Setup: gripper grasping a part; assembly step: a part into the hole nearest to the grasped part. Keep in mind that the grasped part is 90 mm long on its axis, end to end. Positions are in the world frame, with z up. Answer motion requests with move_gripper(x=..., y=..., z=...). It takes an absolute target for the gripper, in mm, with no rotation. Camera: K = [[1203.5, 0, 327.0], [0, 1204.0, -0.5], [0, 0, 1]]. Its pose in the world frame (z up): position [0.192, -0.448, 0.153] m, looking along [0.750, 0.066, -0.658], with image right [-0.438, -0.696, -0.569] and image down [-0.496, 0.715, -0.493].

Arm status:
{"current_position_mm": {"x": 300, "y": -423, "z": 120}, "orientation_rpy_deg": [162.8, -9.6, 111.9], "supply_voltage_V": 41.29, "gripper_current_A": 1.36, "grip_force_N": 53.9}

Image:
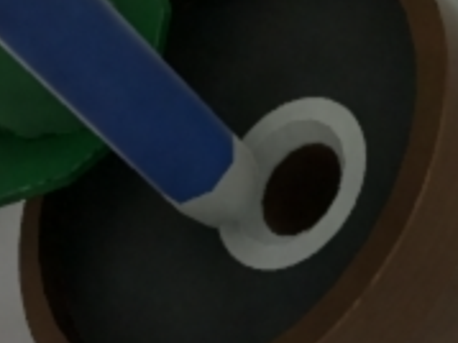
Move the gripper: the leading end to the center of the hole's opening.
move_gripper(x=298, y=-429, z=116)
